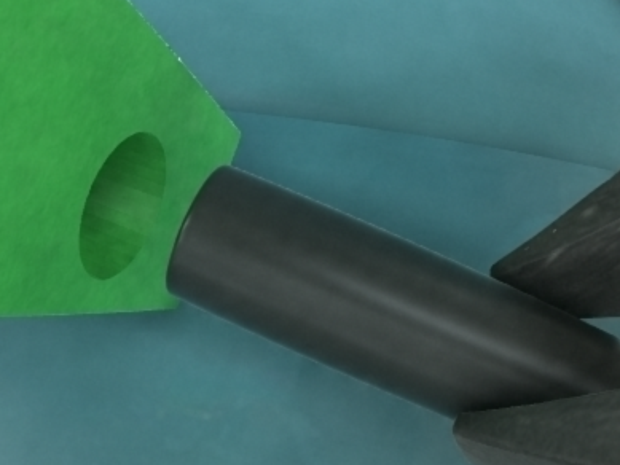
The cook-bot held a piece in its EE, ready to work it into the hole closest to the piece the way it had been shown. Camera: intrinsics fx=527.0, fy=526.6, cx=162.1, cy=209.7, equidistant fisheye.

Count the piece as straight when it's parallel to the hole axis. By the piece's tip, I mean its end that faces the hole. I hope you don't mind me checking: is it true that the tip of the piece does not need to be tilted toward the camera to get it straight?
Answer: Yes
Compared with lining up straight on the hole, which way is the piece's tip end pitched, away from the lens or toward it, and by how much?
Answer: Toward the lens, 7°
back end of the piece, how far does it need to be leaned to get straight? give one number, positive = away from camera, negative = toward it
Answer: -7°
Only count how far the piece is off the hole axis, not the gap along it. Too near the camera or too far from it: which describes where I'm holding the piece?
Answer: Too near the camera.
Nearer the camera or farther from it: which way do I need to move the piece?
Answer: Farther from it.
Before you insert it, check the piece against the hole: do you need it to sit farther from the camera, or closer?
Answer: Farther
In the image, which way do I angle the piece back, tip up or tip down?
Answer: Tip down
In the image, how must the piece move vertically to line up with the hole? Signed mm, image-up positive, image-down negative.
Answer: -1 mm
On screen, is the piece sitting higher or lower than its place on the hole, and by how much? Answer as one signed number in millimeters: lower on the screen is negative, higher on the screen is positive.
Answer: +1 mm
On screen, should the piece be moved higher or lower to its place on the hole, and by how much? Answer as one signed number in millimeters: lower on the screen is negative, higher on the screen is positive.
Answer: -1 mm
